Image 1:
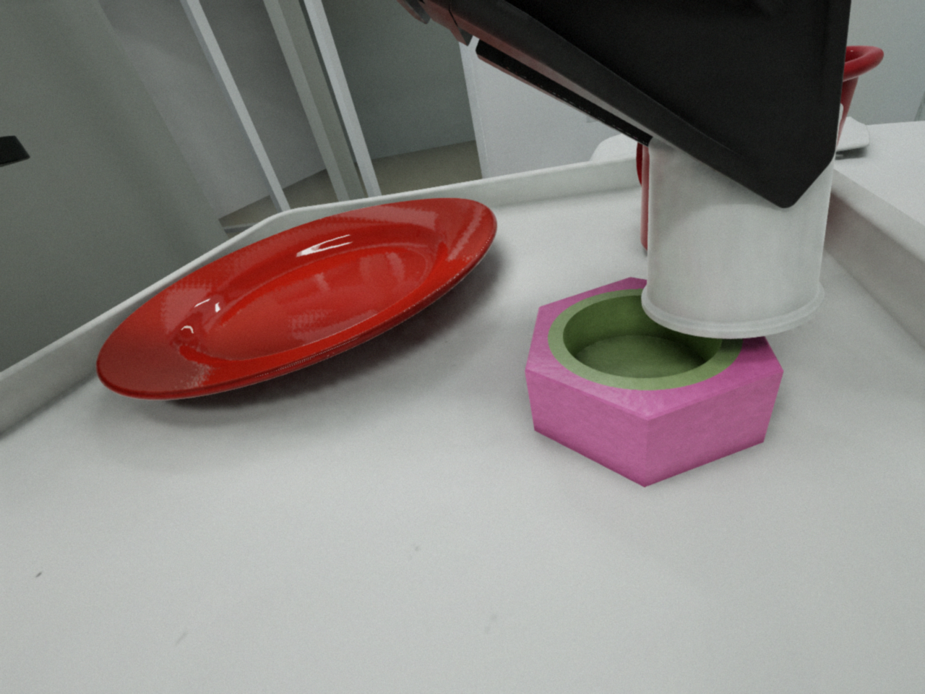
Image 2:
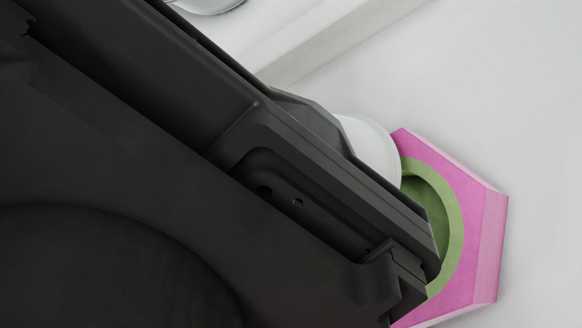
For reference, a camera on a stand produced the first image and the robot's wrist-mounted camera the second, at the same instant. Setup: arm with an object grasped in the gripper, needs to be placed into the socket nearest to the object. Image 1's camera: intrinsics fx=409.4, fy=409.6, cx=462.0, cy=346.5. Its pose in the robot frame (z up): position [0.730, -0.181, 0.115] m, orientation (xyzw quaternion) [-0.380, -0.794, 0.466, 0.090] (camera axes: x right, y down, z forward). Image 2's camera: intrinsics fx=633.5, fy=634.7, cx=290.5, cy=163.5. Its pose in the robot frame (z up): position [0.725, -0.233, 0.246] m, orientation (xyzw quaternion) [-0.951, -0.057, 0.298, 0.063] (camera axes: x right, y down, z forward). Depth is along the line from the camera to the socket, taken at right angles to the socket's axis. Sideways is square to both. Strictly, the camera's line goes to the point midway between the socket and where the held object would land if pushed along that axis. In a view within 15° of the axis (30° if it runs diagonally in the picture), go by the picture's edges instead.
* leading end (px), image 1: (723, 298)
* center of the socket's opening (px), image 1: (637, 331)
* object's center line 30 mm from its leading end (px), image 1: (730, 198)
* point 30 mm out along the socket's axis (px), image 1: (639, 243)
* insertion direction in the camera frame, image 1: [0.21, 0.81, 0.55]
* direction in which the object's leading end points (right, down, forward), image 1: [0.26, 0.83, 0.50]
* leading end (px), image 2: (346, 174)
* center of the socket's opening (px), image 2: (387, 232)
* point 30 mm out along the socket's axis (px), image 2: (347, 226)
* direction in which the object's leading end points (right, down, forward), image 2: [0.57, 0.08, 0.82]
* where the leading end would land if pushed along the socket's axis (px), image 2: (356, 177)
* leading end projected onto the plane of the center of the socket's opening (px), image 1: (720, 320)
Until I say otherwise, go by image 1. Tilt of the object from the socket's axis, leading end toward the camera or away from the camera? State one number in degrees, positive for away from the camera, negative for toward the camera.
-1
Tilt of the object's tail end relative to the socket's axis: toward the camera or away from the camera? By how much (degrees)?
away, 1°
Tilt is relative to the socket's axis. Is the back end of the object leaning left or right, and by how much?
Left, 4°
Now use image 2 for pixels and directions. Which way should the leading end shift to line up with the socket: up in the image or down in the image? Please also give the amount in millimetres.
down, 17 mm
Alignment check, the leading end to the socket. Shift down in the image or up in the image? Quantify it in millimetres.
down, 17 mm
